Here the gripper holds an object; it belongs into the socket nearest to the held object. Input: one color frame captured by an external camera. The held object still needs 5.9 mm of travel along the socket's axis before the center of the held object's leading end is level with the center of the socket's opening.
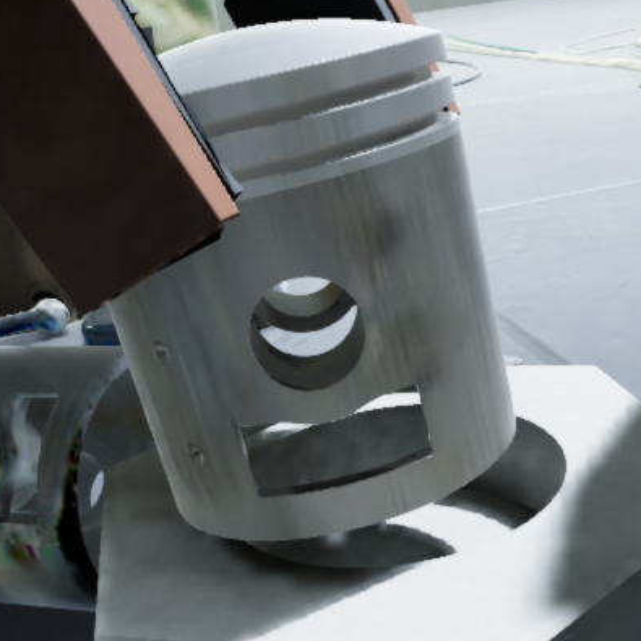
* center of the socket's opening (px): (394, 473)
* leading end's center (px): (346, 453)
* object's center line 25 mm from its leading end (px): (308, 309)
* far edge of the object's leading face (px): (341, 397)
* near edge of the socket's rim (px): (412, 563)
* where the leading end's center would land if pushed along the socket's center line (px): (351, 484)
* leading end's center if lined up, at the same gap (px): (390, 442)
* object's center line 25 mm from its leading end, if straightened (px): (322, 309)

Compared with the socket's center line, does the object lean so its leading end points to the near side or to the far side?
near side

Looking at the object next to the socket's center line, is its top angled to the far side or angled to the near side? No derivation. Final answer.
far side

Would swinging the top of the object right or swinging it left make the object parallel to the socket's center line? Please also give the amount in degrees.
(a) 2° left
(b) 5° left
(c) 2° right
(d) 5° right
d

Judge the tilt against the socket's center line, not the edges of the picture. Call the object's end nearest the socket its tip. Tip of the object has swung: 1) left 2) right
2

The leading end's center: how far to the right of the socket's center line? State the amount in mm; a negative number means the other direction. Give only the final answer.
-7
